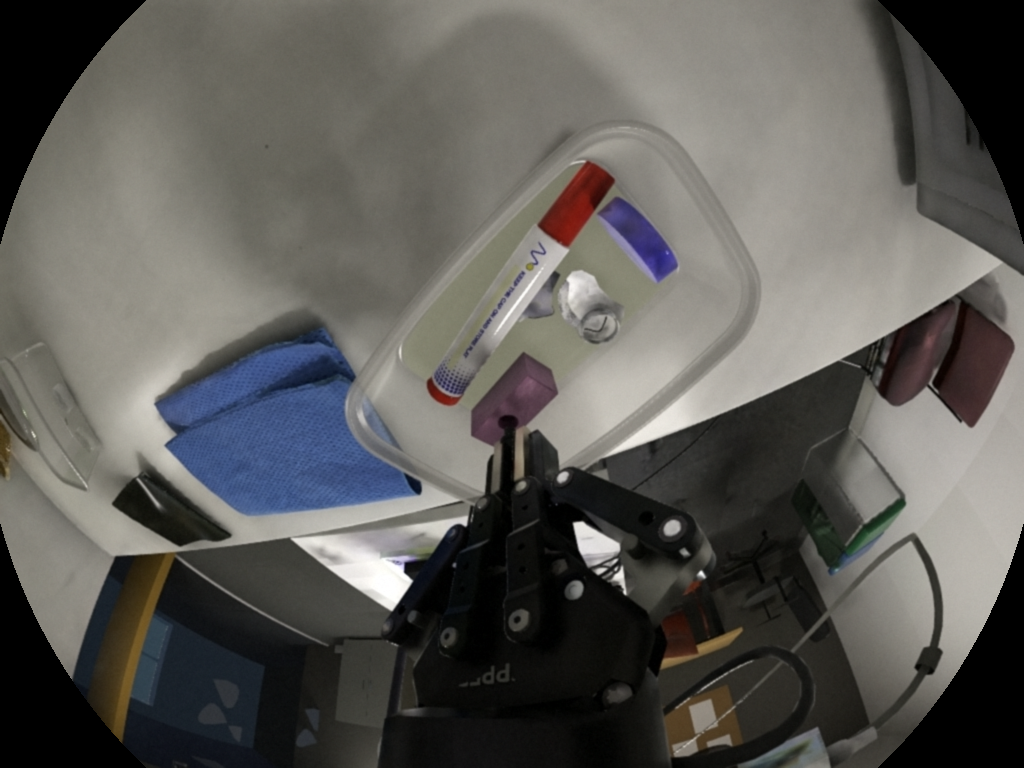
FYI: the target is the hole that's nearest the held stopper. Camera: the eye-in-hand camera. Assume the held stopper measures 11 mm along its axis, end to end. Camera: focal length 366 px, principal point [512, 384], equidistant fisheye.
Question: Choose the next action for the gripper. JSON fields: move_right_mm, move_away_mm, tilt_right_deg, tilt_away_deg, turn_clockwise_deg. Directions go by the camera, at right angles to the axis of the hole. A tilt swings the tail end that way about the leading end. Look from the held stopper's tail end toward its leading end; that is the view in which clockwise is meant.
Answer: {"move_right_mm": -0.3, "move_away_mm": 3.5, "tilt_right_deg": -1, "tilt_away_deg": 3, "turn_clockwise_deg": 0}

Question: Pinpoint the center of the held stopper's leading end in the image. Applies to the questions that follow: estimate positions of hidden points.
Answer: [509, 430]

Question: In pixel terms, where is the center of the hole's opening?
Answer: [508, 422]

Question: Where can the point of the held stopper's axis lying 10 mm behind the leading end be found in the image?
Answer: [511, 443]

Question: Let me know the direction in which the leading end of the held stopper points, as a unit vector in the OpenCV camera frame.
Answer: [-0.09, -0.54, 0.84]

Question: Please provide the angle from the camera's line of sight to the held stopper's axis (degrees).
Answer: 40.0

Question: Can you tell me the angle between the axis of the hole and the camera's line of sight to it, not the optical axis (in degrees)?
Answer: 42.1

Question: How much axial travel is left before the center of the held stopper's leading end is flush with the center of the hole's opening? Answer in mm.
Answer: 9.8 mm

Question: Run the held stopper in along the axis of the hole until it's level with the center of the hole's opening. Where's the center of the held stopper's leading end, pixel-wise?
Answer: [508, 417]

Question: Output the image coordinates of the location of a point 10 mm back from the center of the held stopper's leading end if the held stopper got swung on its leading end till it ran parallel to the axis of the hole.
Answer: [511, 444]
